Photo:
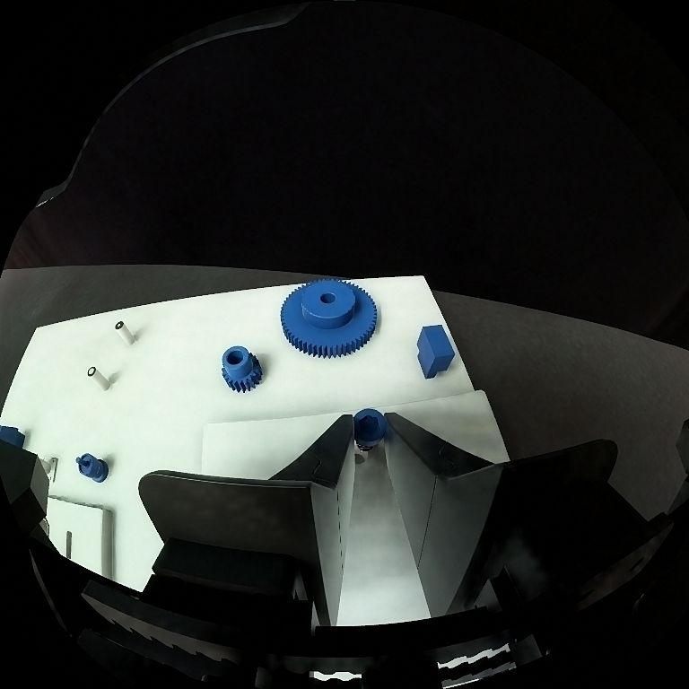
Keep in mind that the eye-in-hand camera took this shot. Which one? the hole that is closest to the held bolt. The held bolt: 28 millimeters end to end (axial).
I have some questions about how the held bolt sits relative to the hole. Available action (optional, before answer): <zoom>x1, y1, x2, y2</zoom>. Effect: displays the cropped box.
<zoom>310, 390, 410, 490</zoom>
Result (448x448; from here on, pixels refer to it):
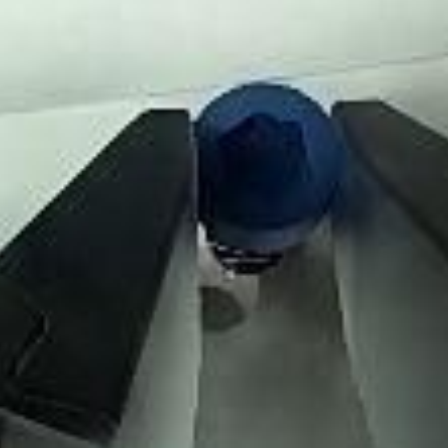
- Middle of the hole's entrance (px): (213, 287)
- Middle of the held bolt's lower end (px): (246, 236)
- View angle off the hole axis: 17°
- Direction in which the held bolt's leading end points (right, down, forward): [0.01, 0.53, 0.85]
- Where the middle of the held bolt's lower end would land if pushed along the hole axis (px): (241, 254)
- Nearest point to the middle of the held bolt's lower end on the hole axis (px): (217, 270)

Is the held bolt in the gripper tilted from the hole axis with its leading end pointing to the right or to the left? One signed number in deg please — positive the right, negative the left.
1

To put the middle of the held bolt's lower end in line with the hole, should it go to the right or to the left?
Left

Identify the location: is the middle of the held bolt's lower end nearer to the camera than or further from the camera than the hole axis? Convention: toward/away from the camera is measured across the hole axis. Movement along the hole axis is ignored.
Further

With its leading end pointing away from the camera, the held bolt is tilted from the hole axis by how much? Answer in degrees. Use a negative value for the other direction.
6
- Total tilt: 6°
